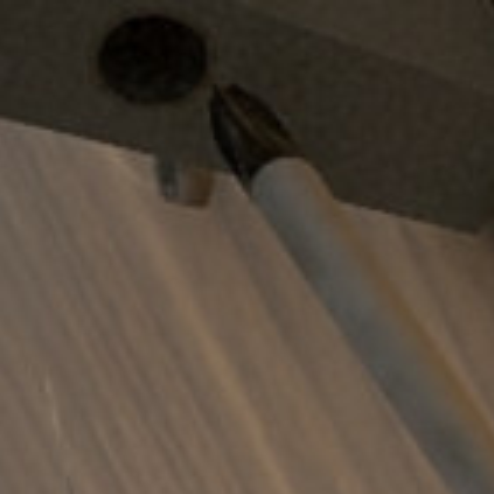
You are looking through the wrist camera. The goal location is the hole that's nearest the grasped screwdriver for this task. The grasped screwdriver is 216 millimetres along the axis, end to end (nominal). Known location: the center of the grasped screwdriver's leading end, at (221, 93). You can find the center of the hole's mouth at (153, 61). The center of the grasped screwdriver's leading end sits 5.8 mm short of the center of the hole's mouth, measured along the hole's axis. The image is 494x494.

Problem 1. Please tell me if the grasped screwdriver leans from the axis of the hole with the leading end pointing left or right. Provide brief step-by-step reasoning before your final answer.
Leading end at (221, 93)
30 mm back along its center line: (396, 351)
If it were straight, that would be at (374, 363)
The difference has a component of 25.2 px right
At about 11.9 px/mm, that's 25.2 / 11.9 = 2.1 mm
Its back end leans asin(2.1 / 30) = 4° that way, so its leading end points left
Answer: left
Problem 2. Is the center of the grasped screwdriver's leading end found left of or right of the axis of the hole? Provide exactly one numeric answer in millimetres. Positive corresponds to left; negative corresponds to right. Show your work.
Leading end at (221, 93), hole at (153, 61)
Gap along the axis ≈ 5.8 mm
Pushed straight in, it lands at (193, 44)
Its miss has a component of 43.5 px right
Scale that way ≈ 11.55 px/mm
Offset = 43.5 / 11.55 = 3.8 mm
Answer: -3.8
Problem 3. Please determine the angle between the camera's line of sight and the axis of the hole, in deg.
45°
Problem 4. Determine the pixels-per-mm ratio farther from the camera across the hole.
10.0
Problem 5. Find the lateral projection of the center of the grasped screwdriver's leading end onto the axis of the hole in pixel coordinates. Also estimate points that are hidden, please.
(181, 111)
